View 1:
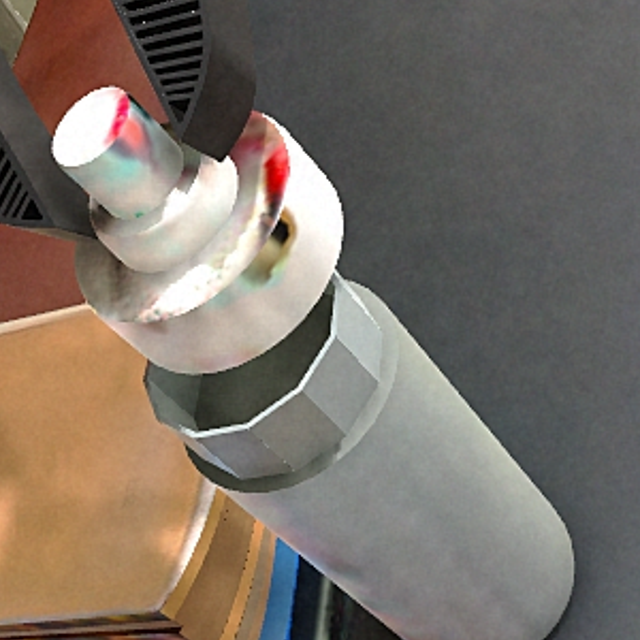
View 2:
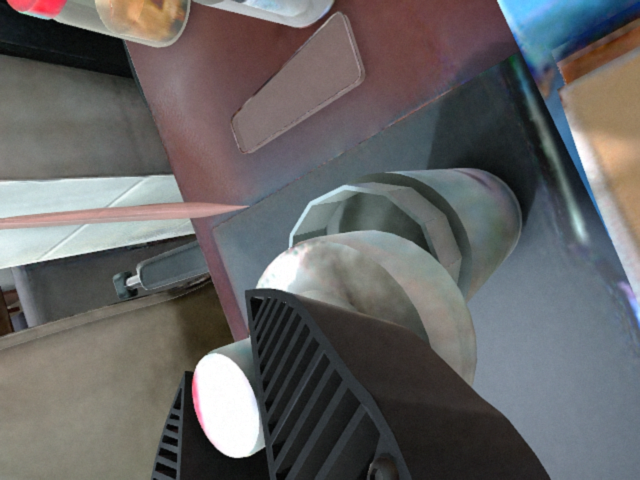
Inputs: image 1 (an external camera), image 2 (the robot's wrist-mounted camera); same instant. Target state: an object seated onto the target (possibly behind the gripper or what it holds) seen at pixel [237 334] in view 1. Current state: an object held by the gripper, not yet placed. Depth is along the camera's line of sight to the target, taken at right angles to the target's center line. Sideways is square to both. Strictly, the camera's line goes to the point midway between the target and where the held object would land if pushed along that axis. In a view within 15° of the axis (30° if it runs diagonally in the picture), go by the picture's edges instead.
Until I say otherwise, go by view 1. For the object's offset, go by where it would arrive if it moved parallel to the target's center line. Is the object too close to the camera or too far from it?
Too far

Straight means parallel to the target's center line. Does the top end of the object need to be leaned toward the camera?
No

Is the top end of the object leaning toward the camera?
Yes

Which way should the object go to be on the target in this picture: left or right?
left
